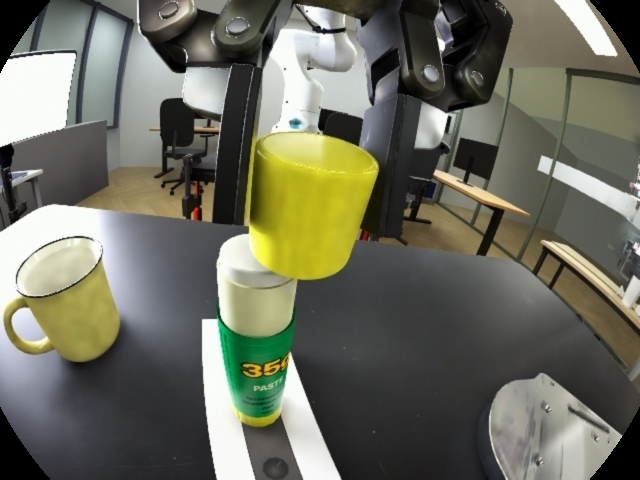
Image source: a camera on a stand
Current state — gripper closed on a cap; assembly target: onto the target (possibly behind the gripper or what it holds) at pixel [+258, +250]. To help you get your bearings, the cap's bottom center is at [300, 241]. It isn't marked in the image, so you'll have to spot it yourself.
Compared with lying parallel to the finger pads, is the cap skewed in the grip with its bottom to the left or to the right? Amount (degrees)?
1° right
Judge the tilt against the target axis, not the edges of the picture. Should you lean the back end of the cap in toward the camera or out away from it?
away
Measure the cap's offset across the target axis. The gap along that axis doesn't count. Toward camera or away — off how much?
2.4 mm toward the camera.
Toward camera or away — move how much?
2.4 mm away from the camera.
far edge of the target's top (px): [263, 232]
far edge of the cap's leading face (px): [300, 214]
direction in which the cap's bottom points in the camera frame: [-0.20, 0.77, 0.61]
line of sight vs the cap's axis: 51°
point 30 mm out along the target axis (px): [268, 153]
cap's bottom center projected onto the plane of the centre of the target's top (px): [297, 258]
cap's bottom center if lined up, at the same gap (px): [260, 233]
